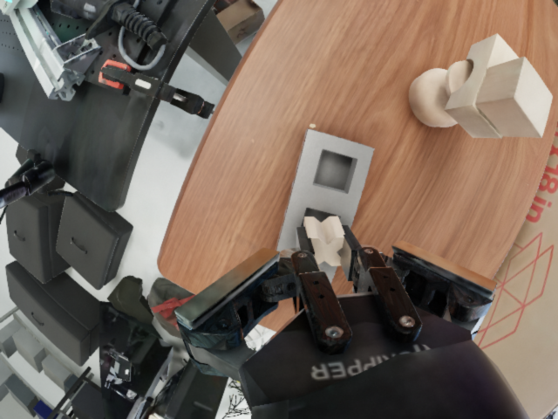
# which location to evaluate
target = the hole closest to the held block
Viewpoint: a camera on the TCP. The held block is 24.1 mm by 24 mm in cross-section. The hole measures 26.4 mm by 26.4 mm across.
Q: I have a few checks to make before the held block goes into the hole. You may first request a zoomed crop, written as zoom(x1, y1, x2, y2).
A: zoom(260, 170, 360, 270)
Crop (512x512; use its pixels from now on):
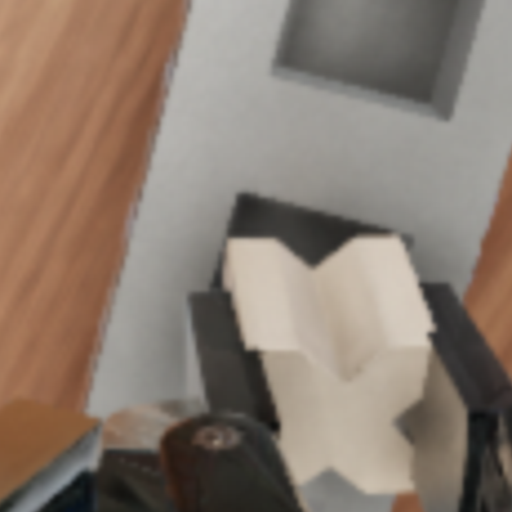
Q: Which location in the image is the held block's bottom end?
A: (307, 310)
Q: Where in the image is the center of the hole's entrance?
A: (301, 301)
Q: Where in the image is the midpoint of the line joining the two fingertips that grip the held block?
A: (314, 353)
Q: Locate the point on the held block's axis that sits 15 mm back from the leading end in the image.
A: (323, 377)
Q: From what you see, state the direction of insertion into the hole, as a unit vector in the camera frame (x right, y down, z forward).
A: [0.05, -0.24, 0.97]
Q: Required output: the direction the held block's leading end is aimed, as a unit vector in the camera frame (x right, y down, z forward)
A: [-0.01, -0.50, 0.87]
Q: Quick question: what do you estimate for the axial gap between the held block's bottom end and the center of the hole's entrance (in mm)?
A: 5.4
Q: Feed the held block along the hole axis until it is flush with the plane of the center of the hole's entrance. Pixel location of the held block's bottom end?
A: (303, 298)
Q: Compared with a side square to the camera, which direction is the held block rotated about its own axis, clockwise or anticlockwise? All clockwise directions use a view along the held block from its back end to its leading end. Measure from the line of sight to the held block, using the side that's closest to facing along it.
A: Clockwise
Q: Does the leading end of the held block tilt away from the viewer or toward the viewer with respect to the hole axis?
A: Toward
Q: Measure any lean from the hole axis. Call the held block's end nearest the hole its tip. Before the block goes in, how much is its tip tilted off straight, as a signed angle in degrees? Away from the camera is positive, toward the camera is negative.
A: -17°
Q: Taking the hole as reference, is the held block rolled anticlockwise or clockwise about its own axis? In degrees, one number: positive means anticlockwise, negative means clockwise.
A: 14
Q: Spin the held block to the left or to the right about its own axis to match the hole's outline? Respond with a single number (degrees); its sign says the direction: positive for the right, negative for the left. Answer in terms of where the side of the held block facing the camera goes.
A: 14
